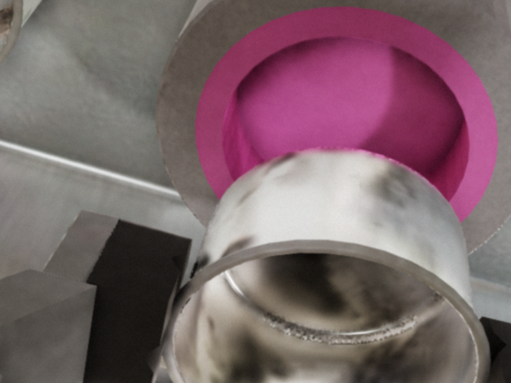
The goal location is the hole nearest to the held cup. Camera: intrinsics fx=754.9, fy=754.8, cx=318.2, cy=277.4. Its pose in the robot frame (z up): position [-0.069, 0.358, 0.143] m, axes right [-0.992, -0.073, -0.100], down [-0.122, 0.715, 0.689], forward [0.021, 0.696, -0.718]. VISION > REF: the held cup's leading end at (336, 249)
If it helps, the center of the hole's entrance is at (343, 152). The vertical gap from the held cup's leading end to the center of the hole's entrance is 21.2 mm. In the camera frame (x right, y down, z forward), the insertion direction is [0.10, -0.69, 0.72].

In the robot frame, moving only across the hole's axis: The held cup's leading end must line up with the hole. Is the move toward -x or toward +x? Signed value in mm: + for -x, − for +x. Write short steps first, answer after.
Move to the right ≈ -0.8 mm, along [-1.00, 0.01, 0.00]
Move away from the viewer ≈ -3.3 mm, along [0.01, 1.00, 0.00]
x: -0.8 × -1.0 + -3.3 × 0.01 = 0.8 mm
Final answer: -0.8
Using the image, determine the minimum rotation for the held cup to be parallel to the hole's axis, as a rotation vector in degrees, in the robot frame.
[-1, 1, 0]
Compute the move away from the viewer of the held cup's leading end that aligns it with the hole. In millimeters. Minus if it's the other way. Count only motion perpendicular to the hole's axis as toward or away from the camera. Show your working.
Leading end at (336, 249), hole at (343, 152)
Gap along the axis ≈ 21.2 mm
Pushed straight in, it lands at (346, 168)
Its miss has a component of 15.8 px away from the viewer
Scale that way ≈ 4.81 px/mm
Offset = 15.8 / 4.81 = 3.3 mm
Final answer: -3.3
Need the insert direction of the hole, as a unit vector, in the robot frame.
[0.00, 0.00, -1.00]
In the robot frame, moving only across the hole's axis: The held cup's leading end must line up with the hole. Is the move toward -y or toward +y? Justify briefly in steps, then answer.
Move to the right ≈ -0.8 mm, along [-1.00, 0.01, 0.00]
Move away from the viewer ≈ -3.3 mm, along [0.01, 1.00, 0.00]
y: -0.8 × 0.01 + -3.3 × 1.0 = -3.3 mm
Final answer: -y
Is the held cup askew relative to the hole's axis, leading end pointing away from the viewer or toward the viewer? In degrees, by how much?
away, 1°
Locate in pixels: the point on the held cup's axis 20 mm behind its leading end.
(325, 347)
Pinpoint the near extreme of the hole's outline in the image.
(358, 36)
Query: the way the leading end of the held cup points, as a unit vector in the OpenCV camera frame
[0.09, -0.68, 0.73]
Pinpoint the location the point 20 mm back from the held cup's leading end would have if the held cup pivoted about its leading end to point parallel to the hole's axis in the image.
(323, 348)
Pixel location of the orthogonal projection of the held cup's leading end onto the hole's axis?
(333, 232)
